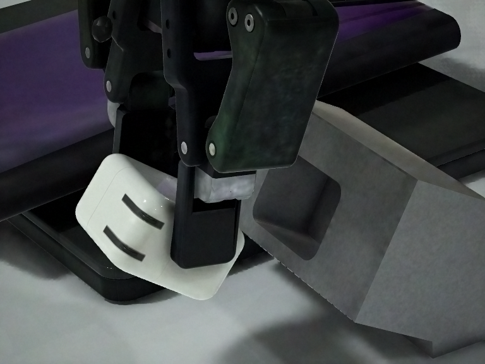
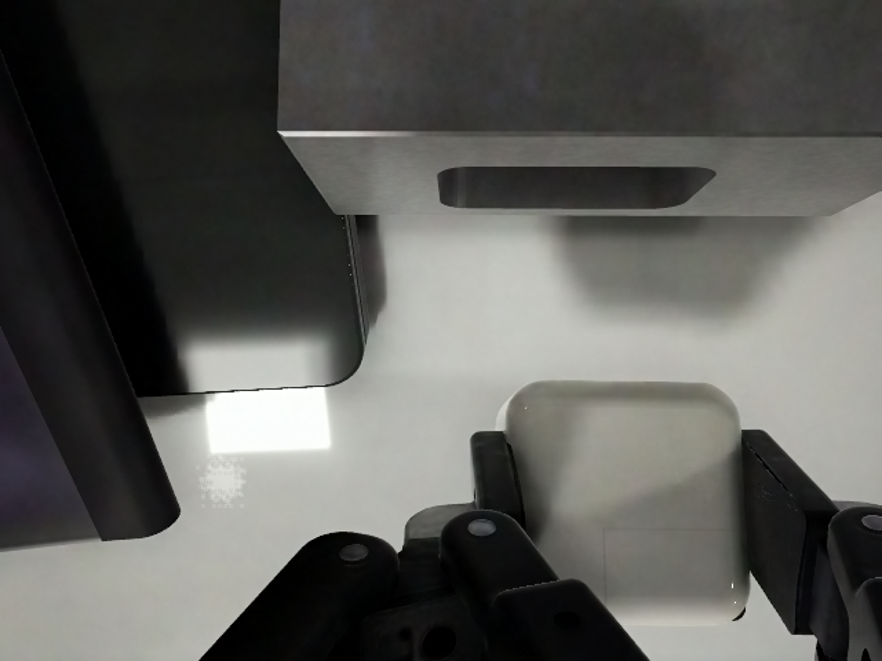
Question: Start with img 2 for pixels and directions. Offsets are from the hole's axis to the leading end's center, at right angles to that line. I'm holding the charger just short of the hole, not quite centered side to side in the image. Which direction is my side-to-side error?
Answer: Rightward.

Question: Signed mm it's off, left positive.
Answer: -7.8 mm

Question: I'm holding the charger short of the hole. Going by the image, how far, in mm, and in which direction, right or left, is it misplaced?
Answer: 7.8 mm, right

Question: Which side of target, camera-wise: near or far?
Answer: Far.

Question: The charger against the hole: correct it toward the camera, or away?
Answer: toward the camera

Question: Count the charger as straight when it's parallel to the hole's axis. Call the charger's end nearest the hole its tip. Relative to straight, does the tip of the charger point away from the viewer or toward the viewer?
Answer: away

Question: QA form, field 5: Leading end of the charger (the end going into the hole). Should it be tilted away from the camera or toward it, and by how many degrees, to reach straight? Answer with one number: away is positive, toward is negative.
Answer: -7°
